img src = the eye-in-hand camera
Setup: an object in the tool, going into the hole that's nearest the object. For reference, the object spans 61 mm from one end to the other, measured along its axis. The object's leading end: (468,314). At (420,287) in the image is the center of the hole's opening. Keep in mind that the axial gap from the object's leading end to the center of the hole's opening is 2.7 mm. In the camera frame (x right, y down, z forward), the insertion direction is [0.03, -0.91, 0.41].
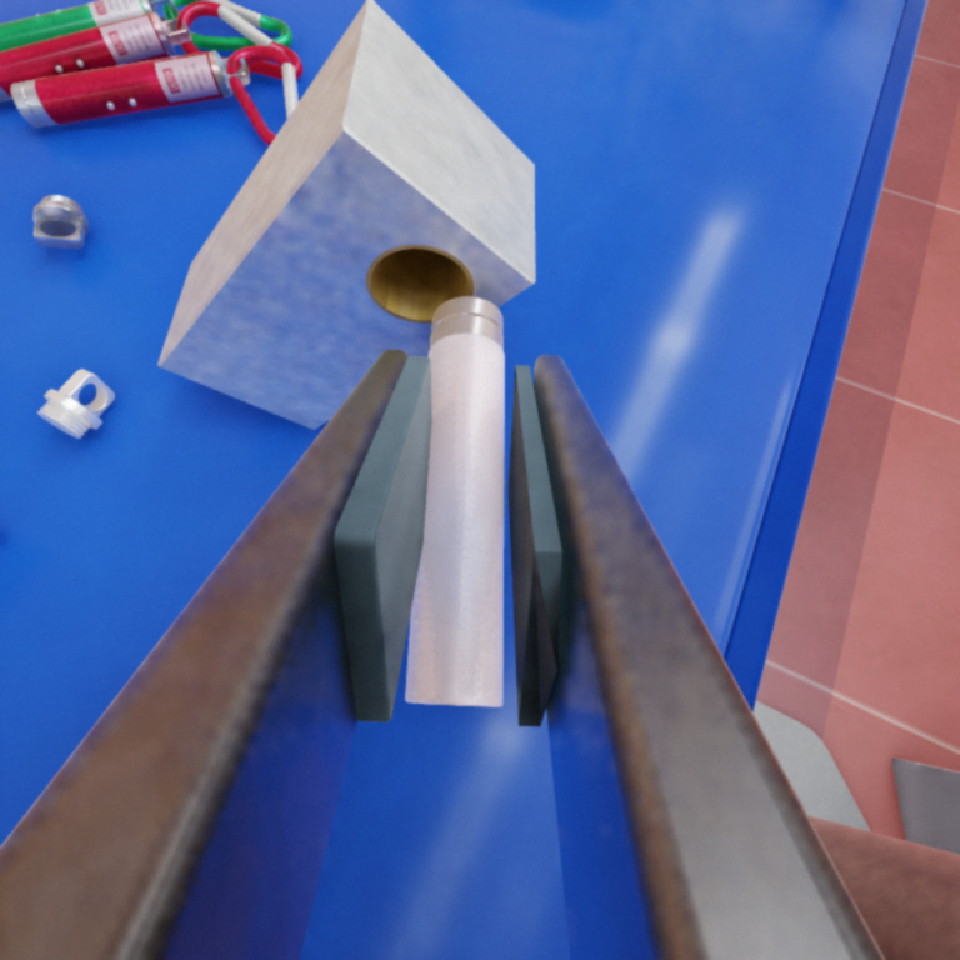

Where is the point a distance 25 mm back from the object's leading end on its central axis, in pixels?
(459,446)
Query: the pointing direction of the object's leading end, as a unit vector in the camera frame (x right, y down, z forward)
[0.04, -0.92, 0.39]
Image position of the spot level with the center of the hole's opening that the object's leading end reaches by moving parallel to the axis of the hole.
(468,301)
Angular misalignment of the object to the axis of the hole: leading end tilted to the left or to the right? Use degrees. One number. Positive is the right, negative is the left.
0
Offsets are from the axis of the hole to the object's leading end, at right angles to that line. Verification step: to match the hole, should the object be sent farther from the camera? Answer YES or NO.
NO
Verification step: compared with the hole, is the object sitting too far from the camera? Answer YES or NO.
YES
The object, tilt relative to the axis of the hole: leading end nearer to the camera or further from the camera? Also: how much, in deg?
Nearer, 2°
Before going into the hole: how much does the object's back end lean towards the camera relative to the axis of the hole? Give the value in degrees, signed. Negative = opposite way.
-2
